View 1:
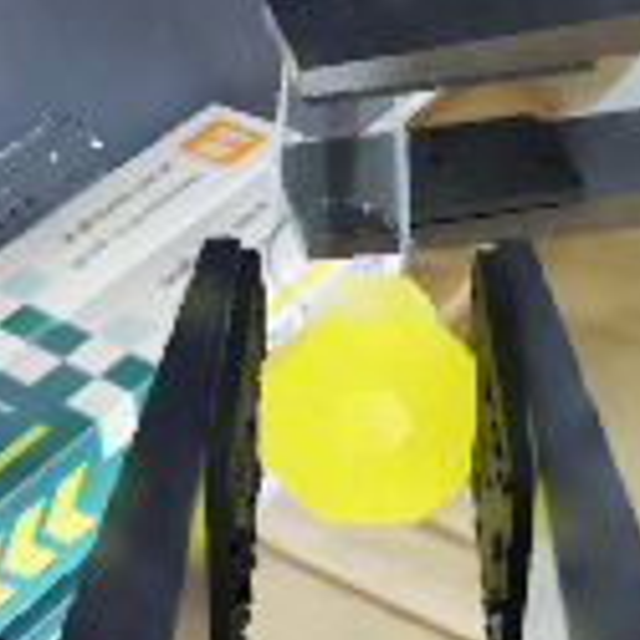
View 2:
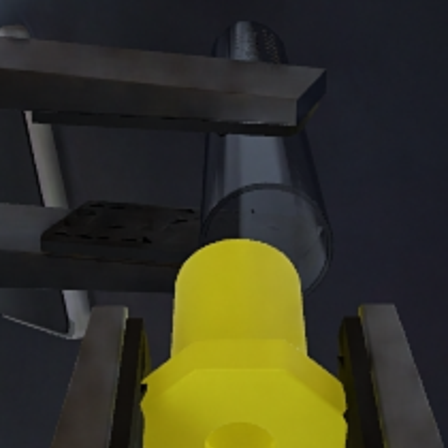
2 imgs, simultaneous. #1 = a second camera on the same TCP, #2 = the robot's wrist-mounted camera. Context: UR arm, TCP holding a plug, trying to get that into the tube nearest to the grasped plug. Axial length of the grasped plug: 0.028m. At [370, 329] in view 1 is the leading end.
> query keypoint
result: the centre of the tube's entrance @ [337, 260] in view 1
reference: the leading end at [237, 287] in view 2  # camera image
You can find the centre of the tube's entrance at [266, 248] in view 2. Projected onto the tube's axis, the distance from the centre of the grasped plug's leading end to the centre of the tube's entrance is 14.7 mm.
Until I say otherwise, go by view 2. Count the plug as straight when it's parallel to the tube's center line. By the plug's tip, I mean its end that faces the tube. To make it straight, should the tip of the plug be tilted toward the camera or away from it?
The tip should be tilted 17.4° away from the camera.
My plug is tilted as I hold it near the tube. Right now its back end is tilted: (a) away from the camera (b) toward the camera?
a
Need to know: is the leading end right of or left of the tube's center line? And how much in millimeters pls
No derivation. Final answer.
4 mm left
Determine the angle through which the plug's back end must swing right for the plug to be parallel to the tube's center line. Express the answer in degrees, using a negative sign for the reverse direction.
1.0
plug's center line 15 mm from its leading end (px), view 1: [370, 376]
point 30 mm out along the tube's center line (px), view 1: [333, 412]
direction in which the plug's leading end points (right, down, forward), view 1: [0.06, -0.20, 0.98]
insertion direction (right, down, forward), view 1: [0.05, -0.49, 0.87]
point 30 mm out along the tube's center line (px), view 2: [274, 333]
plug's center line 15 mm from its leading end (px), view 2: [239, 366]
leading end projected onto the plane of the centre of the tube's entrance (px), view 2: [236, 249]
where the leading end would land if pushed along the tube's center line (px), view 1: [369, 260]
